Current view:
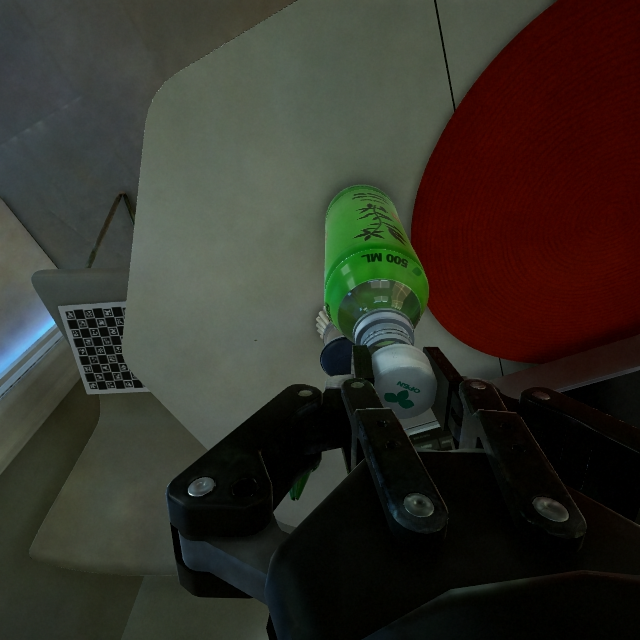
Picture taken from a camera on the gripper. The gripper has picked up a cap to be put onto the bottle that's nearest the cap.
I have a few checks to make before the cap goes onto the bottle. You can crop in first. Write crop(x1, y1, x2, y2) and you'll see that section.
crop(330, 310, 440, 420)
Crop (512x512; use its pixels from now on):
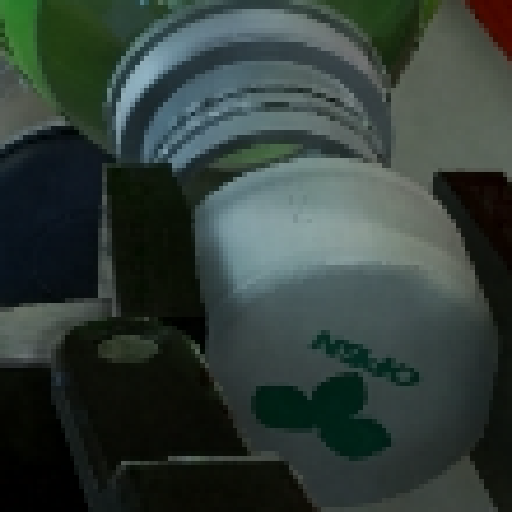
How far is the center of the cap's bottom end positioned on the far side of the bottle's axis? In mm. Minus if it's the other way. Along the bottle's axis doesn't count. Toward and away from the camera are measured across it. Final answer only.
-3.2
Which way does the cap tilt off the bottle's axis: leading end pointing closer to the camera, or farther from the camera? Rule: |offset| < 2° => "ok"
farther
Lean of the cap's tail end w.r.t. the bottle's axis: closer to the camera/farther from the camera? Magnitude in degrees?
closer, 6°
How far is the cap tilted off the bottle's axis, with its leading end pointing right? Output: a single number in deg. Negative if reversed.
-1
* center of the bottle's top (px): [270, 223]
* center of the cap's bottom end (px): [309, 278]
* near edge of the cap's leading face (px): [283, 154]
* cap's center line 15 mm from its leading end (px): [336, 378]
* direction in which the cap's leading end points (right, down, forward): [0.03, -0.48, 0.88]
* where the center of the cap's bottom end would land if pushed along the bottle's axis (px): [291, 196]
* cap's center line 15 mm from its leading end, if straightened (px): [334, 391]
